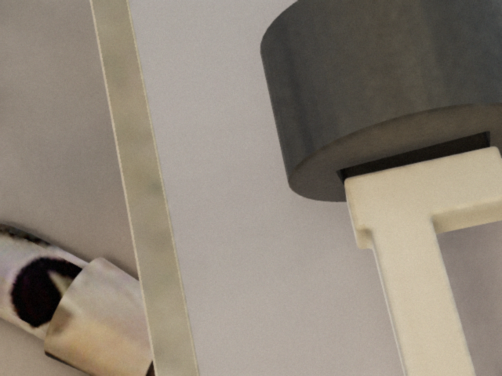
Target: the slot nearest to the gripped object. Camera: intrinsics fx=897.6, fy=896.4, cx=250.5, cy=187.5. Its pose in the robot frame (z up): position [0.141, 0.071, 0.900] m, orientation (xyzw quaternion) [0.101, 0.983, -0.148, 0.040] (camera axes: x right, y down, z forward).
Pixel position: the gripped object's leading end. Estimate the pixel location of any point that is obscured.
(419, 173)

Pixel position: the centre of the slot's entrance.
(413, 159)

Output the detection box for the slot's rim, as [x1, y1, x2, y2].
[335, 130, 490, 185]

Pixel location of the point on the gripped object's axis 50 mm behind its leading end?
(467, 345)

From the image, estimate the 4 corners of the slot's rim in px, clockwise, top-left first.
(335, 170), (490, 130), (490, 148), (344, 185)

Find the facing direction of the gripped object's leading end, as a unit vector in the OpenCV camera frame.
[-0.16, -0.88, 0.44]

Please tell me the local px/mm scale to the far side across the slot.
1.0

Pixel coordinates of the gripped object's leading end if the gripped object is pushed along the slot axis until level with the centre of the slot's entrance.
(415, 156)

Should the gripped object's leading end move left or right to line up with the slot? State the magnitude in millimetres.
left, 0.5 mm

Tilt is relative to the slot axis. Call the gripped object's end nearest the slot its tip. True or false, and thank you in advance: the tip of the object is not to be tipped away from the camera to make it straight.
True

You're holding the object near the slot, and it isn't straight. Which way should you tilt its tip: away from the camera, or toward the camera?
toward

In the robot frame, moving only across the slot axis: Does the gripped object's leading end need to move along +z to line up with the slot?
no

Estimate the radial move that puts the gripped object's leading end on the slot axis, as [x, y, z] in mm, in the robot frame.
[0.2, 0.0, -2.1]

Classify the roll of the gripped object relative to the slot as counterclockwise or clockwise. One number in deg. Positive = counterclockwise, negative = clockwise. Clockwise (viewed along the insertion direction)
-7

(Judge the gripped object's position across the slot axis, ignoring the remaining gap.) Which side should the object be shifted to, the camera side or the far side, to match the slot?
The far side, 2.0 mm.

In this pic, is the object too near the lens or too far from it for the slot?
Too near

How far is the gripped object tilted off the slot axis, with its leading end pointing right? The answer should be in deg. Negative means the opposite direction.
-1

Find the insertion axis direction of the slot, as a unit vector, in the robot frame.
[0.00, -1.00, 0.00]

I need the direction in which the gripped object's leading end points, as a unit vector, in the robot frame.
[-0.01, -0.99, -0.15]

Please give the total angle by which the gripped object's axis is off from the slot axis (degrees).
9 degrees
